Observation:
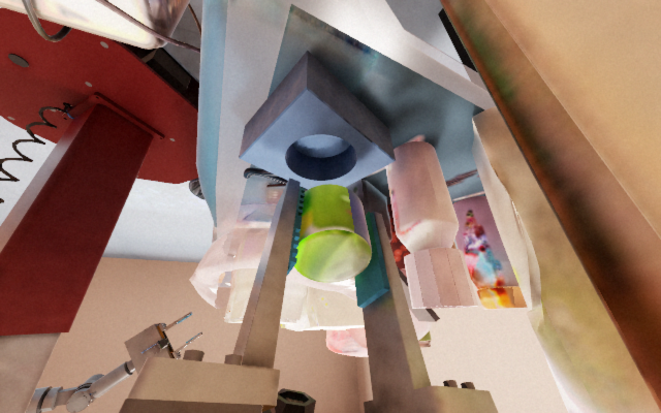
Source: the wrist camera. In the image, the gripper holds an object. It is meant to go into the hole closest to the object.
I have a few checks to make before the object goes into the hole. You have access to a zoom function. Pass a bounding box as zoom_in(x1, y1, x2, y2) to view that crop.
zoom_in(240, 90, 460, 310)
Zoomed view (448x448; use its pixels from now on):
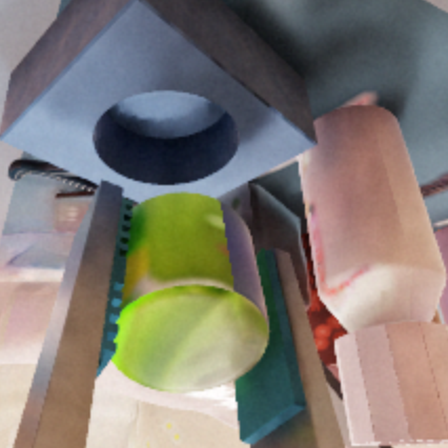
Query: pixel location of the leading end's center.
[180, 252]
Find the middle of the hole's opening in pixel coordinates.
[166, 144]
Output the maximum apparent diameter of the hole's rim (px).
147
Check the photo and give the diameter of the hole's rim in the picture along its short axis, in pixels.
93
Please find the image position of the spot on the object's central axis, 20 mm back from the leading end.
[184, 301]
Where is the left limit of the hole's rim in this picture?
[93, 146]
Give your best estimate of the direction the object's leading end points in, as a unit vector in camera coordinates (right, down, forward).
[-0.06, -0.59, 0.80]
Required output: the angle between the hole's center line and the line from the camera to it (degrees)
52
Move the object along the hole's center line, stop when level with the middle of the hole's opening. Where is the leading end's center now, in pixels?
[177, 160]
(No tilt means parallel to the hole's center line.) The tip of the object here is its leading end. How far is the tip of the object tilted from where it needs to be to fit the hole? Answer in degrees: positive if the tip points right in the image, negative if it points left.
-2°
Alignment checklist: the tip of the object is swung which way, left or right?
left
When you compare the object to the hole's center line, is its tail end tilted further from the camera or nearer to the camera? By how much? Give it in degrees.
27° nearer
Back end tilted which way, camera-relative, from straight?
Toward the camera.
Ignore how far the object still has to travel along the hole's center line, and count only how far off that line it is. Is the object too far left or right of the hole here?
right
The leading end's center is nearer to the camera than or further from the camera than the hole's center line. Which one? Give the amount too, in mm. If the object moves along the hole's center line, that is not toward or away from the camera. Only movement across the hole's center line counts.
8 mm further
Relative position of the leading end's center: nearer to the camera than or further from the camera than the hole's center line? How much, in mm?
8 mm further
